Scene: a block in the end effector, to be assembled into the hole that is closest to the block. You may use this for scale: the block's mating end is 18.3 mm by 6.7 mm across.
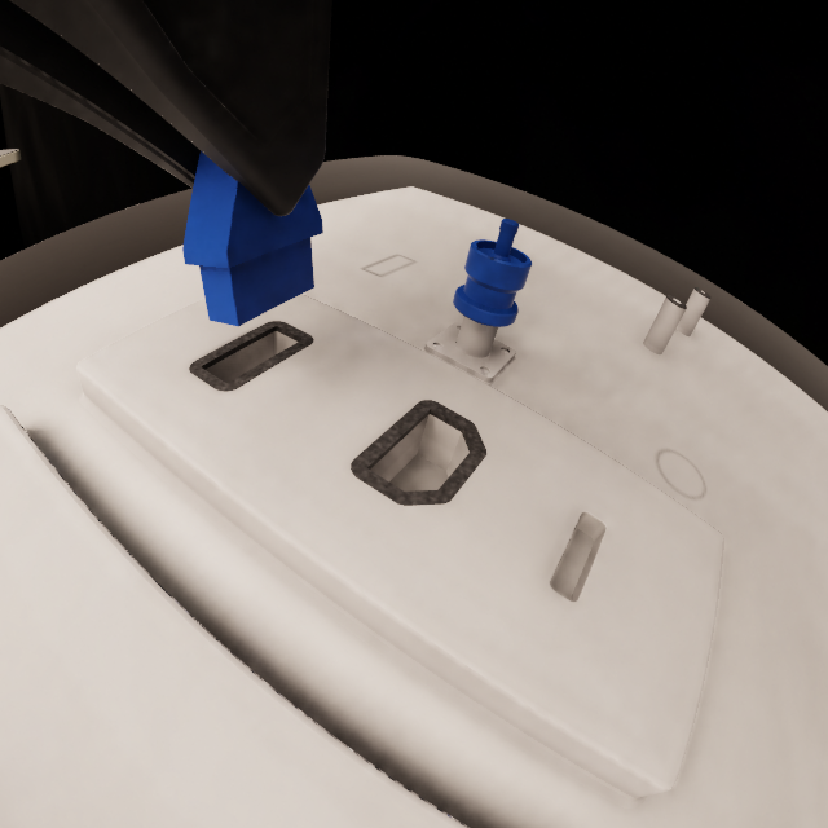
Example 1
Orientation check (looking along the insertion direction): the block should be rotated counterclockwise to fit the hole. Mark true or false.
False
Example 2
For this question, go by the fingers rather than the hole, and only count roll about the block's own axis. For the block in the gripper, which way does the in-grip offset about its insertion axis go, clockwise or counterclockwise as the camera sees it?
counterclockwise
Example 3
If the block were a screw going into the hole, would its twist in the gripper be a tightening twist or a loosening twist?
It would be a loosening twist of 7 degrees.
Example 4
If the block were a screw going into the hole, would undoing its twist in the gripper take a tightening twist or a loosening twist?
It would take a tightening twist of 7 degrees.
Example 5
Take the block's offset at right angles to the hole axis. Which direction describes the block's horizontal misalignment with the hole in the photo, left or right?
Right
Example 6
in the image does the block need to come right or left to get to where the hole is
left
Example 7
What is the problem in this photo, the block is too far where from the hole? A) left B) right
B
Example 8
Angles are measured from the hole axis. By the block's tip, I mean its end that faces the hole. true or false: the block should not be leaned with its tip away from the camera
false
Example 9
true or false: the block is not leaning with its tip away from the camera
true
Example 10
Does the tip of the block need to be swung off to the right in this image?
No.
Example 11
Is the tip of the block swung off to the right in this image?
Yes.
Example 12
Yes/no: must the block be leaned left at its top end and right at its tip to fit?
no
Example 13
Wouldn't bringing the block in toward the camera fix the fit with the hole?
No
